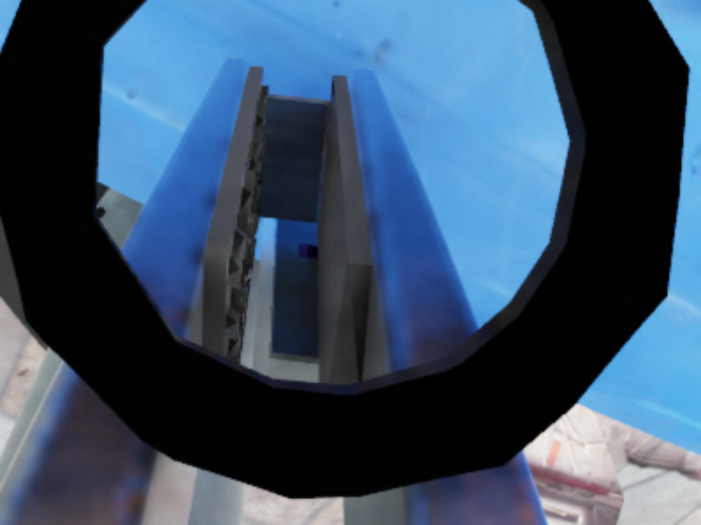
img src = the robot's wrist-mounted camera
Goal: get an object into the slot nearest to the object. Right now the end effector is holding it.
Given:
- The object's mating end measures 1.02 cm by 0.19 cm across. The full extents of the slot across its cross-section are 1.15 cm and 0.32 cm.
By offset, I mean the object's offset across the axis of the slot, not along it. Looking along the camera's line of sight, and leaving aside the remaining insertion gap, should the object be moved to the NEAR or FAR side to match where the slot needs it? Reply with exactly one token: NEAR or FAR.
NEAR
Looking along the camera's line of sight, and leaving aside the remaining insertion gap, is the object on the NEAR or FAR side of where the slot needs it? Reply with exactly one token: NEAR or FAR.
FAR
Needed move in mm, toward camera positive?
3 mm
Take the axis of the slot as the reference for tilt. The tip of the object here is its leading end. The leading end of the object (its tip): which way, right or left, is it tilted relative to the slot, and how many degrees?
Right, 4°
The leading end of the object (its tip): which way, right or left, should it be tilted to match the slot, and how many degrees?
Left, 4°
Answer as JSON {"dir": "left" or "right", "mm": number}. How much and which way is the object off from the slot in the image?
{"dir": "left", "mm": 10}
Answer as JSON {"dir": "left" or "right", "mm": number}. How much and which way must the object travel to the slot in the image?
{"dir": "right", "mm": 10}
